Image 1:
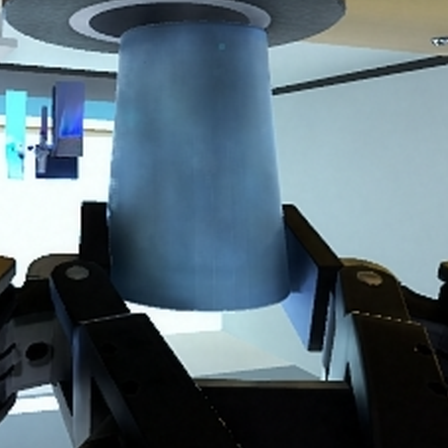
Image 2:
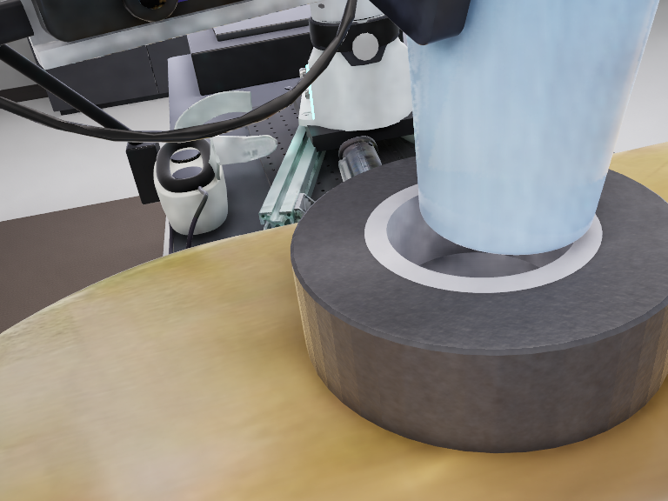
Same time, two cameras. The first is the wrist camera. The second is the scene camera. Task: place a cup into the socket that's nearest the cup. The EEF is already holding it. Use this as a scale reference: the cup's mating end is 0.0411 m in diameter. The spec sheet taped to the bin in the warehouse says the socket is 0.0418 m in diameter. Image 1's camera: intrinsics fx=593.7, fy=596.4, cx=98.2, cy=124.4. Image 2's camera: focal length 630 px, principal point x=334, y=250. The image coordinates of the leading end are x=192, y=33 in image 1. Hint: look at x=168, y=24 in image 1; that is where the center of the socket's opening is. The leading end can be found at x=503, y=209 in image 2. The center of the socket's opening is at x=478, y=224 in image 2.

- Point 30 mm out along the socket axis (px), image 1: x=166, y=139
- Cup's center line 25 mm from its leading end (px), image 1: x=192, y=128
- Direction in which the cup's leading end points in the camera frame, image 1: [0.00, -1.00, 0.01]
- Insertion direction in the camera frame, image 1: [0.02, -1.00, 0.08]
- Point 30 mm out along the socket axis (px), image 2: x=479, y=96
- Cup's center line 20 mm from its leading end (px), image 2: x=512, y=127
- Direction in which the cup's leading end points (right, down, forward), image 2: [0.06, 0.82, 0.56]
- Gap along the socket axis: 2 mm
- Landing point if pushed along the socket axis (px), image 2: x=503, y=216
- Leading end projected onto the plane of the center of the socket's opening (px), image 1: x=192, y=26

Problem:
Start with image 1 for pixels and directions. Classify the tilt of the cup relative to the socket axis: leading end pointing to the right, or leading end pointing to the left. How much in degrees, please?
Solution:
Left, 1°

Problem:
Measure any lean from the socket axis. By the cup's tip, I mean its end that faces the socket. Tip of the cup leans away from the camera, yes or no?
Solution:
No

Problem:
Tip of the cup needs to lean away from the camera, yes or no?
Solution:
Yes

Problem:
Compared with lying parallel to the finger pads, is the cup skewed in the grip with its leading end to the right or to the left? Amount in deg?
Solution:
Left, 1°

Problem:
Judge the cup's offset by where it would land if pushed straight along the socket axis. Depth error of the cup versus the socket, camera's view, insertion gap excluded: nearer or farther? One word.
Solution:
farther

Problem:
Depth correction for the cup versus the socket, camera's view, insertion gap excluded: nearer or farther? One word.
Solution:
nearer

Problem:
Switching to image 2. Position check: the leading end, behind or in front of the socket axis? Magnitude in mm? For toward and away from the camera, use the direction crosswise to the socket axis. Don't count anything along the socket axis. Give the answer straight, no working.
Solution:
Behind, 4 mm
